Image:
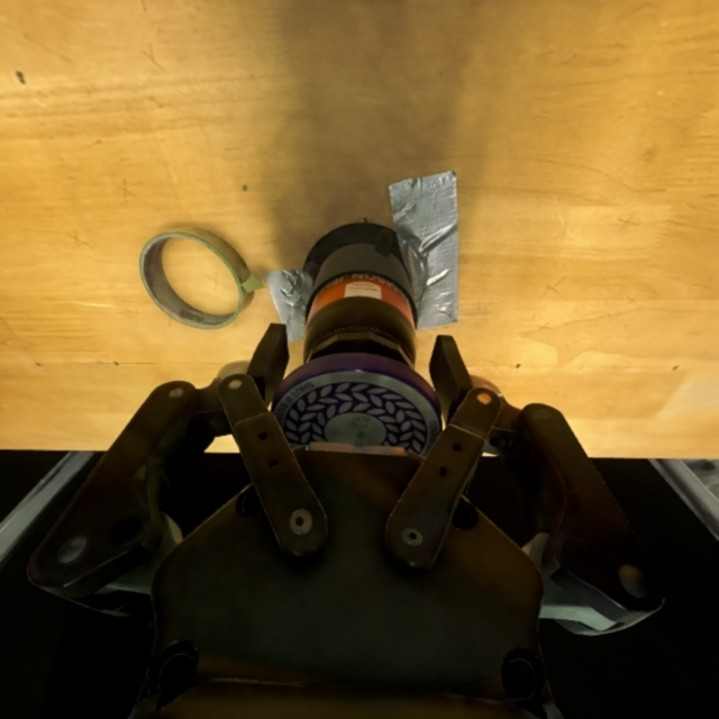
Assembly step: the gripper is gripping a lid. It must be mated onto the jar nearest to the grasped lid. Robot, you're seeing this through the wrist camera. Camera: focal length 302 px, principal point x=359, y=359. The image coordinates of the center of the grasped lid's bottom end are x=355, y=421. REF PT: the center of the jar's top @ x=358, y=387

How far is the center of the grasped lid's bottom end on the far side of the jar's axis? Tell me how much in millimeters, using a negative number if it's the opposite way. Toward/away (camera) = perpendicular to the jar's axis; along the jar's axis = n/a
-14.1
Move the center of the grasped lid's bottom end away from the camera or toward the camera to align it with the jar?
away
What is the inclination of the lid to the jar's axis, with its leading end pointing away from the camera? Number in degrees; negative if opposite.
0
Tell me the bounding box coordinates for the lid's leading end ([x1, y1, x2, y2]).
[271, 351, 441, 471]
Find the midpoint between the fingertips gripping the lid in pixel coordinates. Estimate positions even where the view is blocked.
x=360, y=335
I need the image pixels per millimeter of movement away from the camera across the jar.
1.4
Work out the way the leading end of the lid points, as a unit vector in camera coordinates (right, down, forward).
[0.03, -0.58, 0.82]
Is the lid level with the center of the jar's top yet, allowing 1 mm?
no
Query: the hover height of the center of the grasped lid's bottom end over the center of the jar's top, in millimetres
37.2 mm
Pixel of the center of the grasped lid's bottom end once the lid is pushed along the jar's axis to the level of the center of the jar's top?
x=358, y=365
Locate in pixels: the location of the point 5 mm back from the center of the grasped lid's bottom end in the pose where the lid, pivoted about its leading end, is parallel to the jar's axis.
x=355, y=431
